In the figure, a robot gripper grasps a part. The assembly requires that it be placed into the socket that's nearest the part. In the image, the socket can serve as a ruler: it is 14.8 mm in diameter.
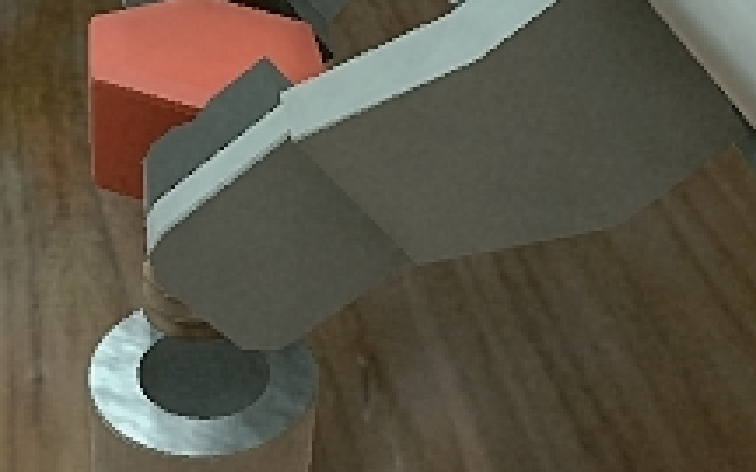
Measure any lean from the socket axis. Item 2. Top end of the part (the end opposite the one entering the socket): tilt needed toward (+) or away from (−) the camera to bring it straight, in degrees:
4°
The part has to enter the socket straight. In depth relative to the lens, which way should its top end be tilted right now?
Toward the lens
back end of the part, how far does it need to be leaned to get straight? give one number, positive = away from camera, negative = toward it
-4°
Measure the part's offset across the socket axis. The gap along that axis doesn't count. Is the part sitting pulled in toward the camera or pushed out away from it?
Pushed out away from the camera, 6.2 mm.
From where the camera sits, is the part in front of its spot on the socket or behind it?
behind
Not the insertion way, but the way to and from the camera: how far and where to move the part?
6.2 mm closer to the camera
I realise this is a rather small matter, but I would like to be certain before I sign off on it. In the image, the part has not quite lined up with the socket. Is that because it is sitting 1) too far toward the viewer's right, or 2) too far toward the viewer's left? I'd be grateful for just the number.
2
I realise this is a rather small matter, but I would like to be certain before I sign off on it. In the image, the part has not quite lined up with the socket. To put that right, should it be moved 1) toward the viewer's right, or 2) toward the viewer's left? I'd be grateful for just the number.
1
